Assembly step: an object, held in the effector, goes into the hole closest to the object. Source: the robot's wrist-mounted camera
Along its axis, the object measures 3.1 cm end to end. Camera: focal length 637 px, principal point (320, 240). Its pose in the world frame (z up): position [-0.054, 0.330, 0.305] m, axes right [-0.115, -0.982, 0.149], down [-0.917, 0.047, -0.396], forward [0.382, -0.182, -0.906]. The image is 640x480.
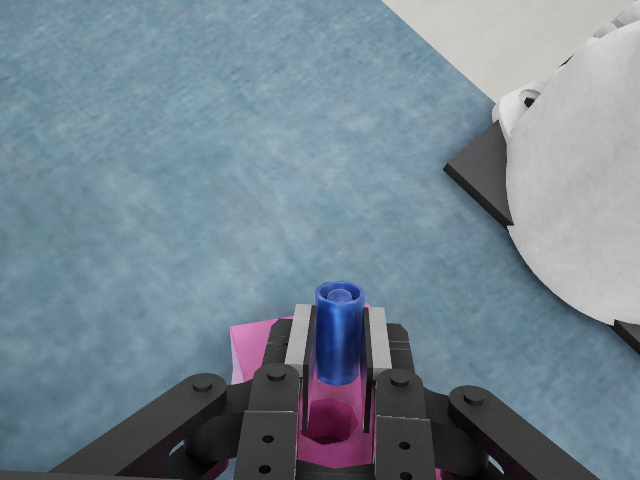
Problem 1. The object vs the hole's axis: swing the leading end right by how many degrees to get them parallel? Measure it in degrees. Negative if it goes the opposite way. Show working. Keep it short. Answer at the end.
Leading end at (336, 372)
30 mm back along its center line: (340, 294)
If it were straight, that would be at (338, 301)
The difference has a component of 1.2 px right
At about 3.14 px/mm, that's 1.2 / 3.14 = 0.4 mm
Its tail end leans asin(0.4 / 30) = 1° that way, so its leading end points left
So: +1

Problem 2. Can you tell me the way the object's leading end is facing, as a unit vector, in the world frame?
[-0.68, 0.00, -0.73]

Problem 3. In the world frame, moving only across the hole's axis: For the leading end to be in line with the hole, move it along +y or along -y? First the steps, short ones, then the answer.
Move right ≈ -2.8 mm, along [-0.15, -0.98, 0.16]
Move farther from the camera ≈ -10.5 mm, along [0.80, -0.21, -0.56]
y: -2.8 × -0.98 + -10.5 × -0.21 = 4.9 mm
So: +y

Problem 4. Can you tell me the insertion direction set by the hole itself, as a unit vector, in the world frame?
[-0.58, -0.05, -0.81]

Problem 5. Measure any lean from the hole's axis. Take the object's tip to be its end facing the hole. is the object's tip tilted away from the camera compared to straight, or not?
no

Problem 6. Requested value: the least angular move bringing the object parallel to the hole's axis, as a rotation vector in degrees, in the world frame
[-2, -7, 2]

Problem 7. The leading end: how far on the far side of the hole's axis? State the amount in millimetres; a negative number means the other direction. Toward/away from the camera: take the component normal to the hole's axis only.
+10.5

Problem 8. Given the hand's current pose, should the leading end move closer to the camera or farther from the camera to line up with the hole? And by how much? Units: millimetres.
10.5 mm closer

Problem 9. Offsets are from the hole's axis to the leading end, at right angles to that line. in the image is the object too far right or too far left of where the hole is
too far right

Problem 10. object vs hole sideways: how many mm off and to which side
2.8 mm, right

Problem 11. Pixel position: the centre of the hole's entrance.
(327, 420)

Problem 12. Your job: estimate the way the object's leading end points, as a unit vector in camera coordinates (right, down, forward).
[-0.03, 0.92, 0.40]

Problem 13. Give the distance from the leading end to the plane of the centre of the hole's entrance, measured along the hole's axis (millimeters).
11.8

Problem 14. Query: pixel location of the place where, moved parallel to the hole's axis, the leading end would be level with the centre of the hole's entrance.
(335, 397)
